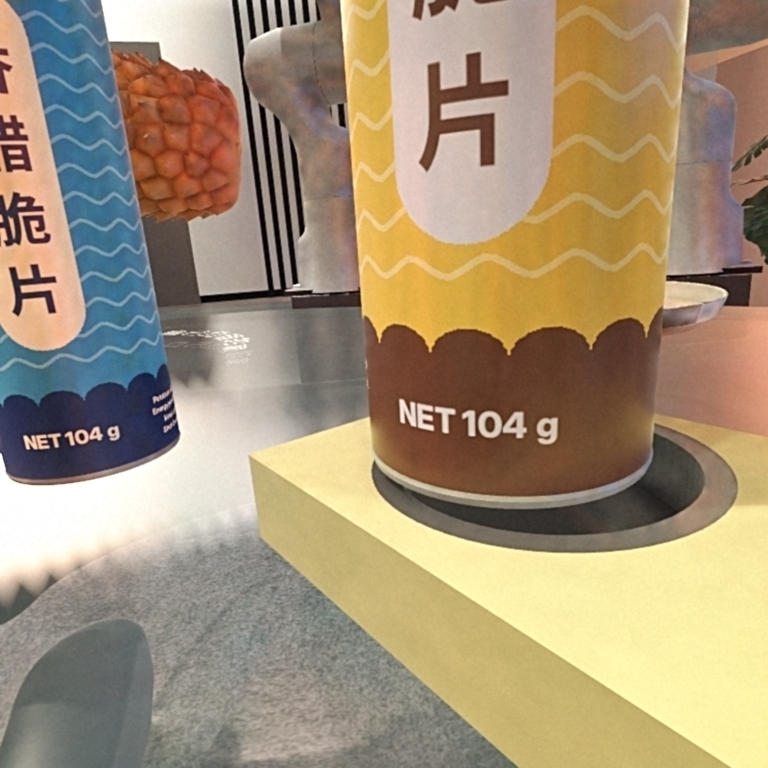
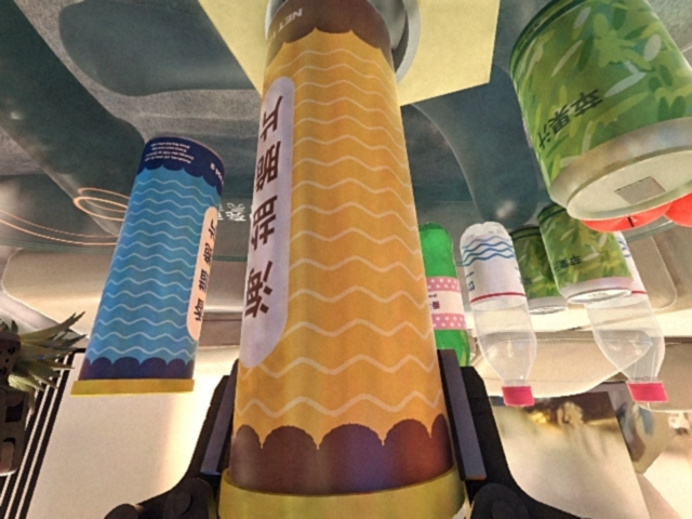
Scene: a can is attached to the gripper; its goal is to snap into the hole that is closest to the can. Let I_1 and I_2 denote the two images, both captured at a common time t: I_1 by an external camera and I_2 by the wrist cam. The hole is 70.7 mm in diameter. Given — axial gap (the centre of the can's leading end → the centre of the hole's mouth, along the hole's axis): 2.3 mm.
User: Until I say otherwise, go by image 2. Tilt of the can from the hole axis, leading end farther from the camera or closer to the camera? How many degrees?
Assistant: farther, 0.5°
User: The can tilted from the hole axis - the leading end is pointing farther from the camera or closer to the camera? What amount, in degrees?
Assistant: farther, 0.5°
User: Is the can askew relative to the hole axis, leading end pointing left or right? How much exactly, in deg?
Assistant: left, 1.1°
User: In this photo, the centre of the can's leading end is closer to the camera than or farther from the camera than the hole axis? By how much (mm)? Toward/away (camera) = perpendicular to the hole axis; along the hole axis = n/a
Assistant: farther, 5.0 mm
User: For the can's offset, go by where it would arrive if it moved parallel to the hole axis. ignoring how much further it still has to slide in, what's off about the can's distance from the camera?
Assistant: it's too far
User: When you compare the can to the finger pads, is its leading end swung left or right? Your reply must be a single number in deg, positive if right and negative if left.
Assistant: -0.8
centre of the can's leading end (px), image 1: (504, 443)
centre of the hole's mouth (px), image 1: (539, 458)
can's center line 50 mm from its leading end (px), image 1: (504, 240)
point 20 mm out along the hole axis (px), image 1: (539, 380)
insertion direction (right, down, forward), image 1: [0.07, 0.96, 0.26]
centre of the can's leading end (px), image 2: (329, 56)
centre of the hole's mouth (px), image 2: (343, 44)
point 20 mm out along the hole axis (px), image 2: (343, 70)
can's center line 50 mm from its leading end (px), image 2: (331, 124)
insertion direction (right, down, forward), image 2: [-0.02, -0.93, 0.38]
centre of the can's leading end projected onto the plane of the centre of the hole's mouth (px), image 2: (329, 54)
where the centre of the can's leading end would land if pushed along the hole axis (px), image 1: (504, 451)
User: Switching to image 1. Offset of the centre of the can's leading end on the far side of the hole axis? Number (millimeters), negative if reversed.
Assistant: 3.8
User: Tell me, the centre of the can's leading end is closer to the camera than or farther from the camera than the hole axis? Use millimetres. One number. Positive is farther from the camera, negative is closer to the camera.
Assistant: 3.8
